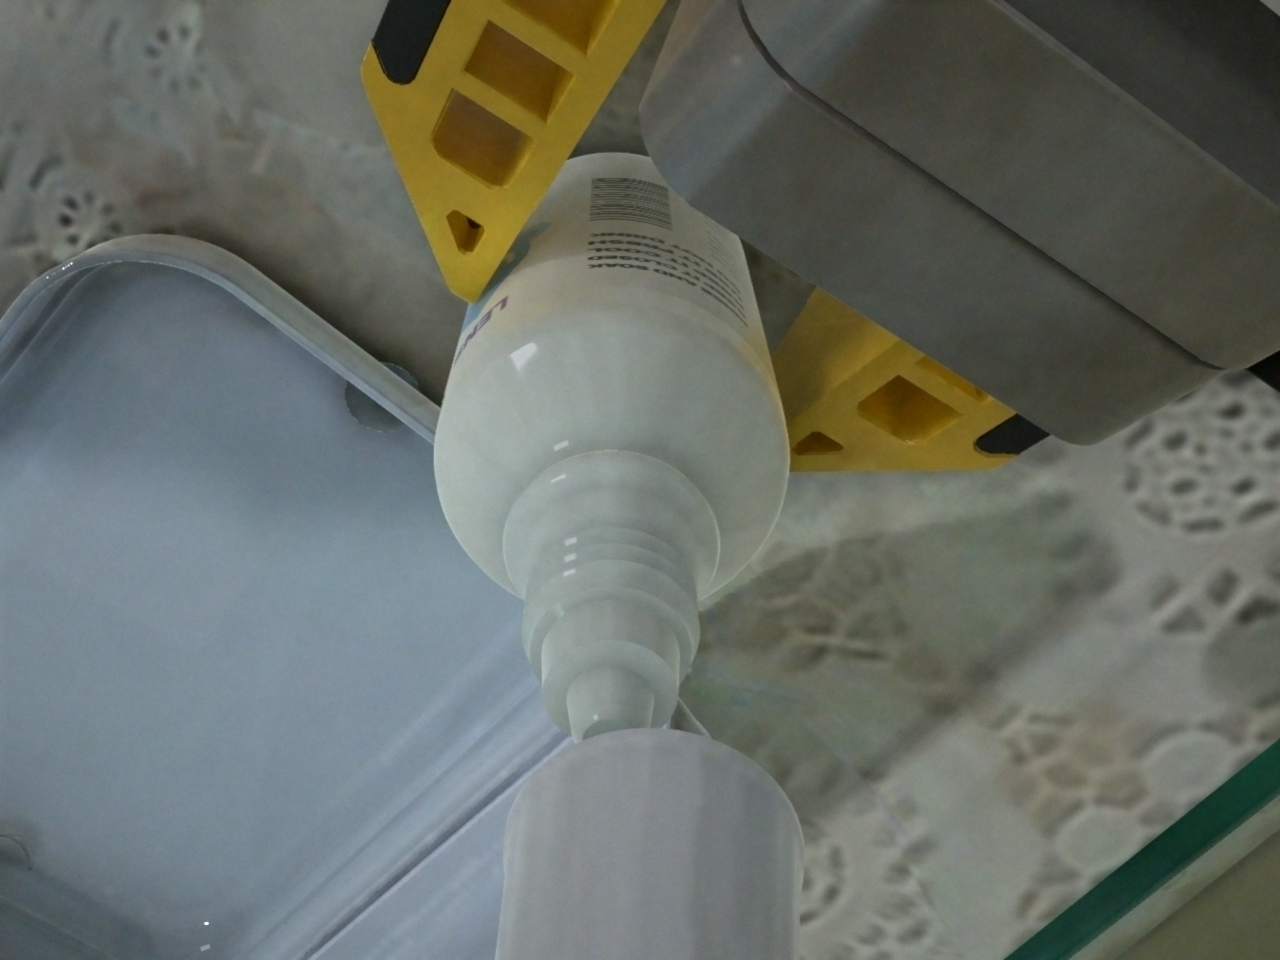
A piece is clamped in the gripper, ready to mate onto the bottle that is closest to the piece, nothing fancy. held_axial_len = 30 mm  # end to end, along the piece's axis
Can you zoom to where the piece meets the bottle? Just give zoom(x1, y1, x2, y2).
zoom(440, 460, 940, 960)
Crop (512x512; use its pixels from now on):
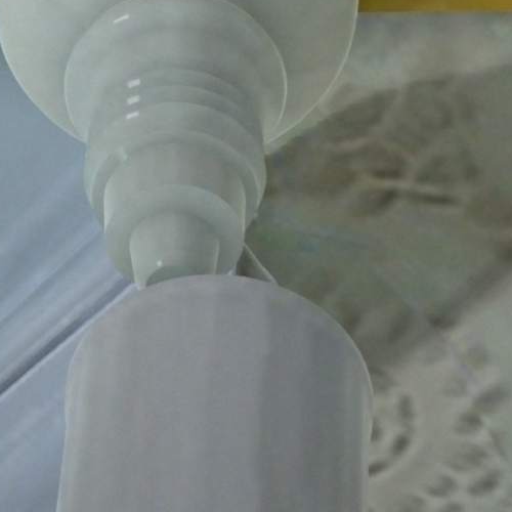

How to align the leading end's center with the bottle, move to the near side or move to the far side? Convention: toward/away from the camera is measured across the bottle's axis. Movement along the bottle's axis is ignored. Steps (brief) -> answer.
Leading end at [218, 399], bottle at [173, 287]
Gap along the axis ≈ 11.4 mm
Pushed straight on, it lands at [217, 304]
Its miss has a component of 16.9 px to the far side
Scale that way ≈ 8.75 px/mm
Offset = 16.9 / 8.75 = 1.9 mm
Answer: Near side

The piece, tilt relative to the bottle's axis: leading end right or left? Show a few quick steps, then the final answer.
Leading end at [218, 399]
10 mm back along its center line: [213, 487]
If it were straight, that would be at [220, 498]
The difference has a component of 7.3 px left
At about 13.47 px/mm, that's 7.3 / 13.47 = 0.5 mm
Its back end leans asin(0.5 / 10) = 3° that way, so its leading end points right
Answer: Right

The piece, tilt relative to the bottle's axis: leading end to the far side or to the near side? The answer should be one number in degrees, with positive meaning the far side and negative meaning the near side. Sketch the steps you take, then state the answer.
If it were straight, the piece would be seen about 45° from end-on
It's seen about 39° from end-on
Its back end leans 45 - 39 = 6° to the near side, so its leading end points to the far side
Answer: 6

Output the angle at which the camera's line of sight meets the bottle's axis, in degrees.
41°

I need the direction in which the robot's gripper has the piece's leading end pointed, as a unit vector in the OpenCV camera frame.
[0.05, -0.39, 0.92]
